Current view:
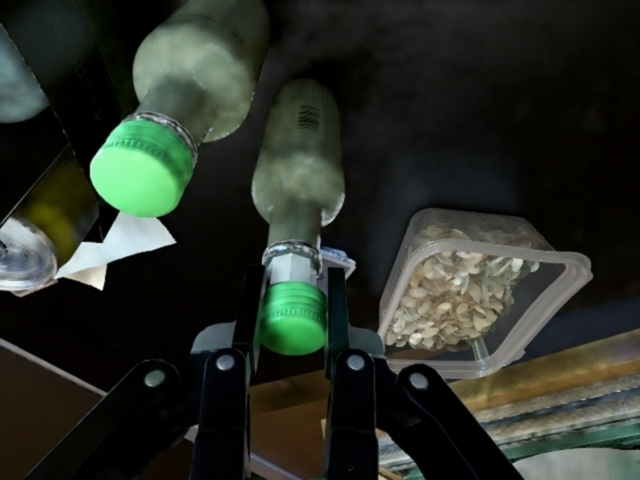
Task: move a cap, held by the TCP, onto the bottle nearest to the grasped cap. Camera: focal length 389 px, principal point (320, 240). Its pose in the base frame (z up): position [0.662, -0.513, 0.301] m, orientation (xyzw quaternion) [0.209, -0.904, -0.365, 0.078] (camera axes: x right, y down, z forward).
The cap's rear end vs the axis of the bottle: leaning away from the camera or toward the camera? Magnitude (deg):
0°

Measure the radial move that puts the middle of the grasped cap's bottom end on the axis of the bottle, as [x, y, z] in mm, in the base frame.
[2.3, 0.7, 0.0]

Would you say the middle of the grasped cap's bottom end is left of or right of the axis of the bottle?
Right

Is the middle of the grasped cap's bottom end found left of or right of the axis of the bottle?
Right

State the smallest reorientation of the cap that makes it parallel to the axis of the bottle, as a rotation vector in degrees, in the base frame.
[-1, 1, 0]

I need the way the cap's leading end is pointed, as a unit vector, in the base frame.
[0.01, 0.01, -1.00]

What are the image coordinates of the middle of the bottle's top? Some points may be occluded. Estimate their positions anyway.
(289, 297)

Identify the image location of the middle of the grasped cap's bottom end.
(295, 300)

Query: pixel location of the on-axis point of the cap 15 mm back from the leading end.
(293, 333)

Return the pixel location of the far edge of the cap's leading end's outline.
(293, 319)

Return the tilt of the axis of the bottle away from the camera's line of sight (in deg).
52°

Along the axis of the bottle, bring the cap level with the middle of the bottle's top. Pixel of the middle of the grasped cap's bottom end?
(295, 297)

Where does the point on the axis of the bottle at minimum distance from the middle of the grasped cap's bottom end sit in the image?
(289, 299)
